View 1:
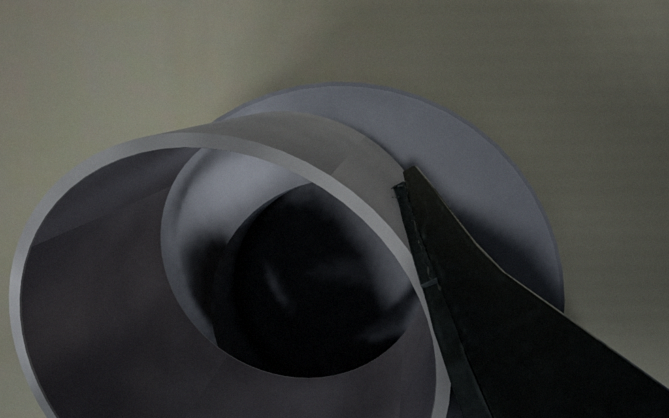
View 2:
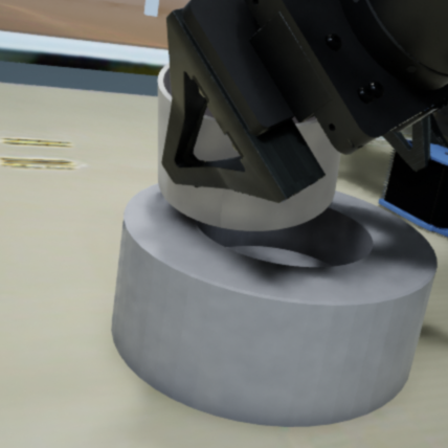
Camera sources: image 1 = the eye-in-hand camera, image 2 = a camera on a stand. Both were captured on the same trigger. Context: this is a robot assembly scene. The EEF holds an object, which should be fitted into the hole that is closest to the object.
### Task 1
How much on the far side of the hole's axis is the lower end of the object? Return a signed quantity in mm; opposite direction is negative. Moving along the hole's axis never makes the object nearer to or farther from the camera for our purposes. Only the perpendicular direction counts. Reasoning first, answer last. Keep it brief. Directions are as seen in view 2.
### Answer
View 2: leading end at [248, 179], hole at [285, 226]
View 1: leading end at [288, 259], hole at [339, 309]
Let g be the gap along the axis, d the offset away from view 2's camera, and s the offset to the right in view 2
s ≈ -20.1 mm
In view 2 it looks 18.2 mm out along the axis: 0.93 g + 0.37 d + 0.01 s = 18.2
In view 1 it looks -12.8 mm out along the axis: 0.3 g - 0.89 d + 0.33 s = -12.8
Solving: g = 15.0 mm, d = 12.0 mm
So: 12.0
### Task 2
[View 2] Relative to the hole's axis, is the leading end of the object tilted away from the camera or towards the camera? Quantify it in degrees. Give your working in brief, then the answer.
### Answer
If it were straight, the object would be seen about 72° from end-on
It's seen about 58° from end-on
Its back end leans 72 - 58 = 14° towards the camera, so its leading end points away from the camera
So: away, 14°
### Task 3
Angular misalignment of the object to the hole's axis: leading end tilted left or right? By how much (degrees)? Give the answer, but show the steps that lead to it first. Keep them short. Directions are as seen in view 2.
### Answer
Leading end at [248, 179]
10 mm back along its center line: [249, 160]
If it were straight, that would be at [251, 158]
The difference has a component of 1.5 px left
At about 2.23 px/mm, that's 1.5 / 2.23 = 0.7 mm
Its back end leans asin(0.7 / 10) = 4° that way, so its leading end points right
So: right, 4°
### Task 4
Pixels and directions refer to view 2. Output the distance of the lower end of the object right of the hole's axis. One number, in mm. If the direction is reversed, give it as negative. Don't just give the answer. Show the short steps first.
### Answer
Leading end at [248, 179], hole at [285, 226]
Gap along the axis ≈ 15.1 mm
Pushed straight in, it lands at [243, 209]
Its miss has a component of 44.2 px left
Scale that way ≈ 2.19 px/mm
Offset = 44.2 / 2.19 = 20.2 mm
So: -20.2
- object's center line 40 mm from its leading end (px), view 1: [231, 339]
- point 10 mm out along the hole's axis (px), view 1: [339, 319]
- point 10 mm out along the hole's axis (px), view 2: [289, 205]
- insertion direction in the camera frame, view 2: [-0.19, 0.94, 0.29]
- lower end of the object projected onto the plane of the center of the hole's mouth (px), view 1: [294, 249]
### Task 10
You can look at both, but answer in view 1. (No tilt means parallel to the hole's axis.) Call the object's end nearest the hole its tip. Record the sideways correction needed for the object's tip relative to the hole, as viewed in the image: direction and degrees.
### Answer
Left, 9°
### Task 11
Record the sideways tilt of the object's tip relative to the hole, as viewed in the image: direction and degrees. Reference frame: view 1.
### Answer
Right, 9°
